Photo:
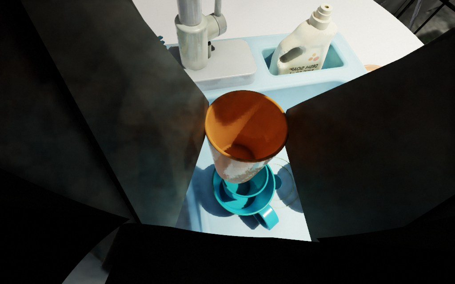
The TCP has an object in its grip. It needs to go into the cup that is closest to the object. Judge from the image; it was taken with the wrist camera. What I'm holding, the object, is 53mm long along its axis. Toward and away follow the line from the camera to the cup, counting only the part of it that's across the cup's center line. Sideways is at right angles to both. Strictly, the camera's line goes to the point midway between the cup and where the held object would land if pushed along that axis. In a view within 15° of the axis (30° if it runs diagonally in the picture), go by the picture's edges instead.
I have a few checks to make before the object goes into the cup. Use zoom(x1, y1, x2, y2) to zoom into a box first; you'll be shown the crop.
zoom(150, 90, 280, 220)
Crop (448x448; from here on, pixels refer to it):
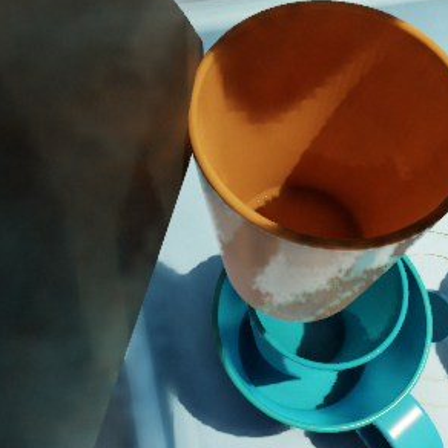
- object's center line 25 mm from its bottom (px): (310, 198)
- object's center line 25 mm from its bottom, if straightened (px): (313, 207)
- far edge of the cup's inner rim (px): (359, 222)
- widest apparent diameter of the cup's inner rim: 156 px
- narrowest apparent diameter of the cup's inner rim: 145 px
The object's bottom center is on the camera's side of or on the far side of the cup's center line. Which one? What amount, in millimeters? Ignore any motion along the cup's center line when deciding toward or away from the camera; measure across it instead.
6.4 mm to the camera's side
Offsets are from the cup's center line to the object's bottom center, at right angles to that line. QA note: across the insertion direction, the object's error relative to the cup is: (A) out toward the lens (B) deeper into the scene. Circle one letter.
A
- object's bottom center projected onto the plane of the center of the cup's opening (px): (281, 288)
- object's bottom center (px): (296, 252)
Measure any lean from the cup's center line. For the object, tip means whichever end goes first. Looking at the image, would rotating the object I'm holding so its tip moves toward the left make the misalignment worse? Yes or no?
No
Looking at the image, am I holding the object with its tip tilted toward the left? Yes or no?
No
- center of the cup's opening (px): (327, 285)
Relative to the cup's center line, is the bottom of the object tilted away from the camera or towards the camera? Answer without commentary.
towards
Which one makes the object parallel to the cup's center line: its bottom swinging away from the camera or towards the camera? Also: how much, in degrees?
3° away
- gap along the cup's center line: 29.4 mm
